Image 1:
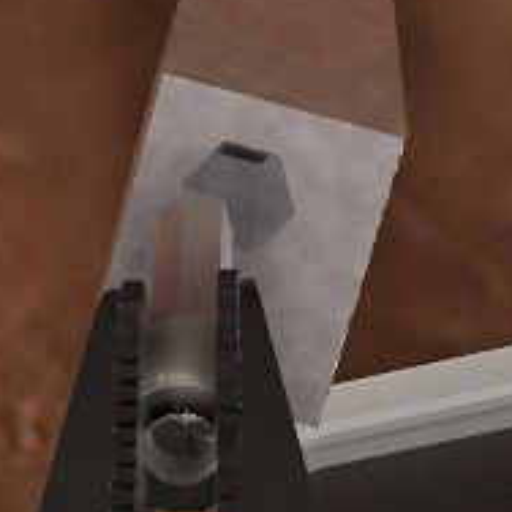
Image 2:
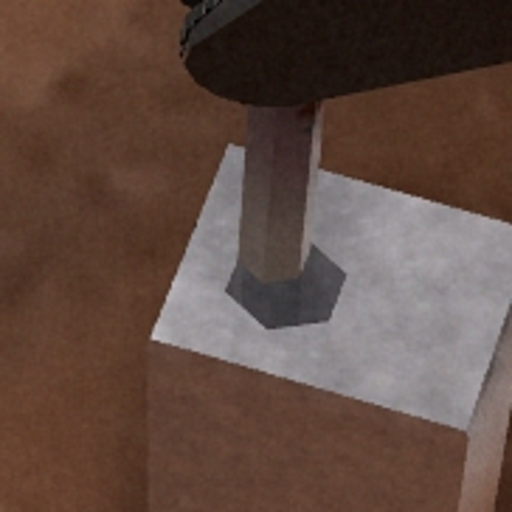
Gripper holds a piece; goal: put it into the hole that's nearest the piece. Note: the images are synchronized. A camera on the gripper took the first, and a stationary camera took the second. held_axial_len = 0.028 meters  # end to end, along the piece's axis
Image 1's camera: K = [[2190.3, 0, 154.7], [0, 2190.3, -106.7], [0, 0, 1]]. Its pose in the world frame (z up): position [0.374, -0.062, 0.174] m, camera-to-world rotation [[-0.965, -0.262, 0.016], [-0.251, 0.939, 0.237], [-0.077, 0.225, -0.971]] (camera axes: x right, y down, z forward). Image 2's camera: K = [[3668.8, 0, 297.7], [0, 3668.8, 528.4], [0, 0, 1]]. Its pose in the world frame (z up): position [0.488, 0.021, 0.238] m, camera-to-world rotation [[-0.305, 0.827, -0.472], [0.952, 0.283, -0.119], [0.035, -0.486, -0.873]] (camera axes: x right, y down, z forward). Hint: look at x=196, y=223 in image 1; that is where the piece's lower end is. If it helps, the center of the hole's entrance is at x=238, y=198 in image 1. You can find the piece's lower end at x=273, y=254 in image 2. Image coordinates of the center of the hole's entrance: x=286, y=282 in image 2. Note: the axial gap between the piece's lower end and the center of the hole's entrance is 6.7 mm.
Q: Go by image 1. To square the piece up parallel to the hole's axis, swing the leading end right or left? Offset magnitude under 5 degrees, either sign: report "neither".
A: neither
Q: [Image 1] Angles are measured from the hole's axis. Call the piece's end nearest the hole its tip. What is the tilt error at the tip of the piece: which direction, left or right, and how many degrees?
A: Left, 2°
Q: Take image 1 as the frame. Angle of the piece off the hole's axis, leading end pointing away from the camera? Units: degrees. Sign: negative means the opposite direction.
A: -1
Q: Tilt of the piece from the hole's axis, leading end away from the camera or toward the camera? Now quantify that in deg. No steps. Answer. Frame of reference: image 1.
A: 1 degree toward
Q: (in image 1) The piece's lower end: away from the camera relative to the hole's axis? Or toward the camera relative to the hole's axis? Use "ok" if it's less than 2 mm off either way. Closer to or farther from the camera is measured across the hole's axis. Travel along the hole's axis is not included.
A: ok
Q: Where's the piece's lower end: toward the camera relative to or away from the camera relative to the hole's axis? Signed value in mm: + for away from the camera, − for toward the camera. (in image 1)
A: -0.5
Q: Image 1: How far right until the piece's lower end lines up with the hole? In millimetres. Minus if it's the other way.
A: 2.4
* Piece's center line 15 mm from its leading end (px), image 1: x=189, y=330
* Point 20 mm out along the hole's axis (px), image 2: x=297, y=97
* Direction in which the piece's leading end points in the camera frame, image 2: [-0.05, 0.52, 0.86]
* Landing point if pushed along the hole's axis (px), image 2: x=270, y=312
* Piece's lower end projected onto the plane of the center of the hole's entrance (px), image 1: x=202, y=184
